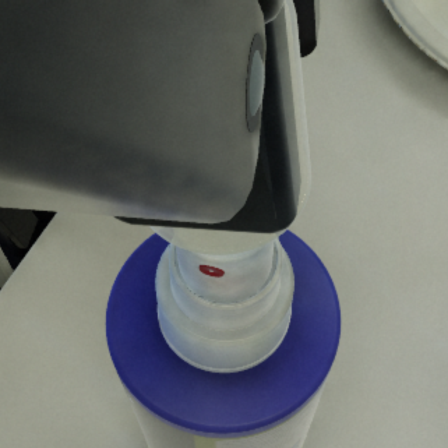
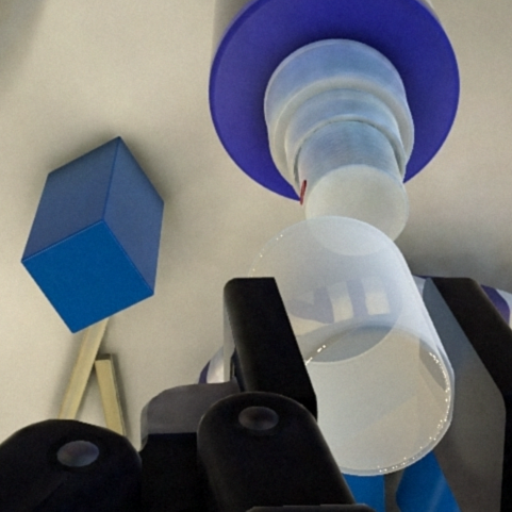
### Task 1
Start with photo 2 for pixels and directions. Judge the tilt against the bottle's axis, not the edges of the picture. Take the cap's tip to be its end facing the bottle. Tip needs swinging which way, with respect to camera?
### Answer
Toward the camera.
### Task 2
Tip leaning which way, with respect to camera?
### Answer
Away from the camera.
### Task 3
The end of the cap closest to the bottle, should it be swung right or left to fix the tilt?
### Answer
It should be swung right.
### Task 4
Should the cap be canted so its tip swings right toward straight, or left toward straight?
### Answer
Right
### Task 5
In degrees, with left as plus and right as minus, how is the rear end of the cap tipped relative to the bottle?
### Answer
-7°
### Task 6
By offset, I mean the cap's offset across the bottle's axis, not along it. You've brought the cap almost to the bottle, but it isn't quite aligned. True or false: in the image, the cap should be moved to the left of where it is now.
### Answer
False
